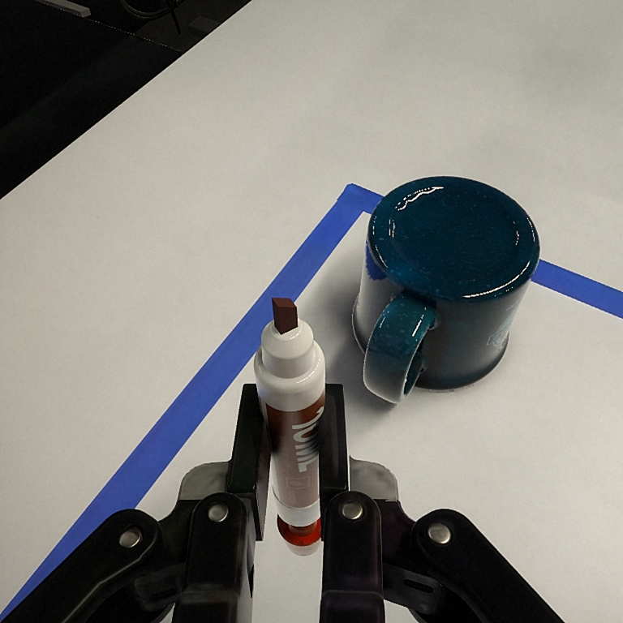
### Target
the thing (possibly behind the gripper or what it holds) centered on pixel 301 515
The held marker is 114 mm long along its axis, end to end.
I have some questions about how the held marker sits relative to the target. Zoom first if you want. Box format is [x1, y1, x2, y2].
[240, 440, 350, 550]
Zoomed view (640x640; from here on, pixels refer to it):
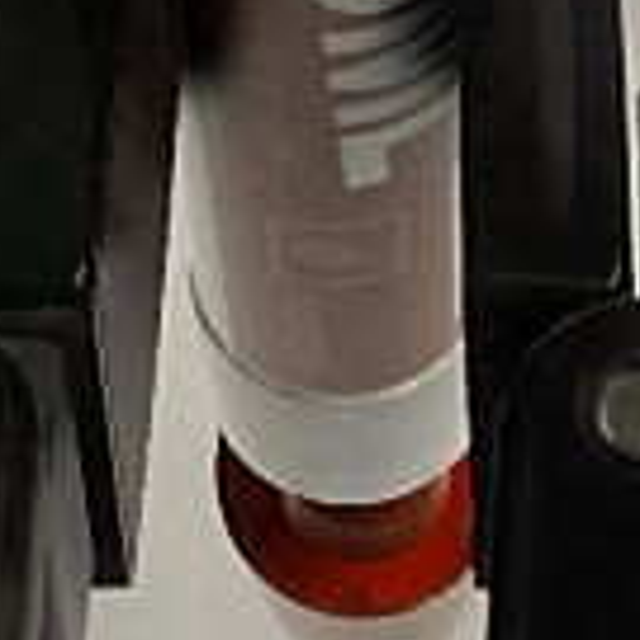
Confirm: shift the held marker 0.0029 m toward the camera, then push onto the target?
Not yet. Tilt the held marker's top 3° toward the camera, pivoting on its lower end. Then make that move, and guide it straight on.
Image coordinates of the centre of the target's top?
(361, 437)
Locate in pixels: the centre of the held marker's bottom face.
(352, 360)
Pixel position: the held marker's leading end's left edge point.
(205, 374)
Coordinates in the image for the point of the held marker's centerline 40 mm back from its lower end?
(329, 73)
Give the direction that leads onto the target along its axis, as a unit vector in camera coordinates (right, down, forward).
[0.01, 0.59, 0.81]
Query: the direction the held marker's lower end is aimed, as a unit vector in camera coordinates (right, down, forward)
[0.02, 0.62, 0.78]
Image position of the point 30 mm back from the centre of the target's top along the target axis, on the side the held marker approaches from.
(347, 267)
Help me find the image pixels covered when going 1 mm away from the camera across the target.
16.1
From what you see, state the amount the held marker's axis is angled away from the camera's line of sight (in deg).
21°
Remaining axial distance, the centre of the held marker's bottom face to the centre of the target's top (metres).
0.0059 m
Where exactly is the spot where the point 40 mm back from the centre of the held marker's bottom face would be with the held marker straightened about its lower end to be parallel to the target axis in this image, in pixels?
(331, 106)
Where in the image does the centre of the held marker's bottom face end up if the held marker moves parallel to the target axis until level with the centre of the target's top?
(354, 391)
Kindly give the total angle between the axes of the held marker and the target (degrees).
3°
